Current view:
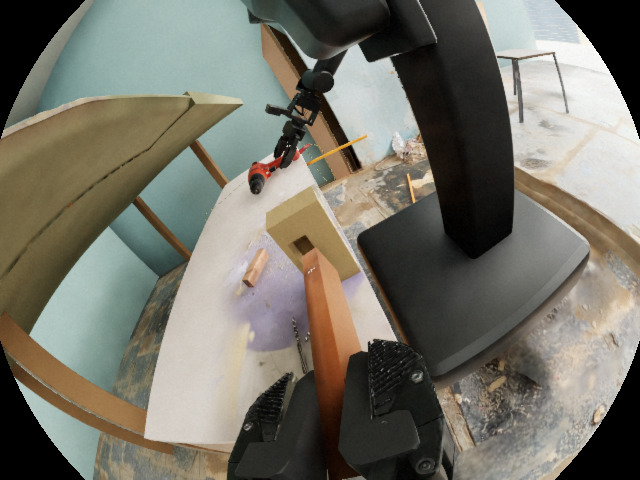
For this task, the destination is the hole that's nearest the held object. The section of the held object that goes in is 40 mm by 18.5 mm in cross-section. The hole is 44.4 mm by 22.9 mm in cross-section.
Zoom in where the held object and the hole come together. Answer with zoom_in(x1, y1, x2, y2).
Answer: zoom_in(210, 200, 410, 400)
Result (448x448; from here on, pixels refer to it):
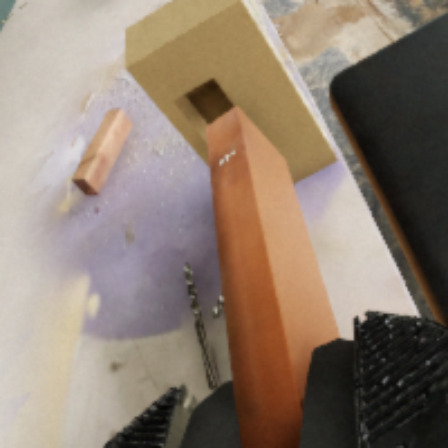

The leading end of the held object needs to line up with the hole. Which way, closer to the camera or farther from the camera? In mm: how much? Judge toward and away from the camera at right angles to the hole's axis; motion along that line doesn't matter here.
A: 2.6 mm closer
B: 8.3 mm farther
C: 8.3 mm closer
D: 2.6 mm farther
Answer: A

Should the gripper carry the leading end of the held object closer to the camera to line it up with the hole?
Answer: Yes

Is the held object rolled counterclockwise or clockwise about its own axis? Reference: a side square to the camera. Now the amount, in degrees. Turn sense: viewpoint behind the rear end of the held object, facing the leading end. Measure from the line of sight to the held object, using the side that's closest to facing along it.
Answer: 26° counterclockwise

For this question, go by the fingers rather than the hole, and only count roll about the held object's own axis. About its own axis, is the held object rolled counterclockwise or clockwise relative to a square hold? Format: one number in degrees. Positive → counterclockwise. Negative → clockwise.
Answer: 8

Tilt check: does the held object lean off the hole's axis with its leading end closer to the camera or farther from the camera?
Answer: Farther

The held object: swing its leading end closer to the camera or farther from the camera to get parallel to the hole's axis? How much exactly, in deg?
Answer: 7° closer

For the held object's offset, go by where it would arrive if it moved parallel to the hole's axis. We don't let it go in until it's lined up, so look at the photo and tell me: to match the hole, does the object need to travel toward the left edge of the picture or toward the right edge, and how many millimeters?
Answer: Toward the left edge, 11.1 mm

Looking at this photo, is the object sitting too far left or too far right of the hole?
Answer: It's sitting too far right.

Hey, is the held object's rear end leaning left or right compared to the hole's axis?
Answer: Left

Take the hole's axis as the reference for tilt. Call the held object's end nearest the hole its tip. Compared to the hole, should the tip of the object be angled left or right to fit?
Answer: Left.
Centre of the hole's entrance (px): [216, 120]
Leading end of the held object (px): [246, 145]
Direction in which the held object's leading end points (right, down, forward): [-0.11, -0.45, 0.89]
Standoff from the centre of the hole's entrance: 21.1 mm
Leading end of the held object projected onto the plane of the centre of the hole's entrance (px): [238, 118]
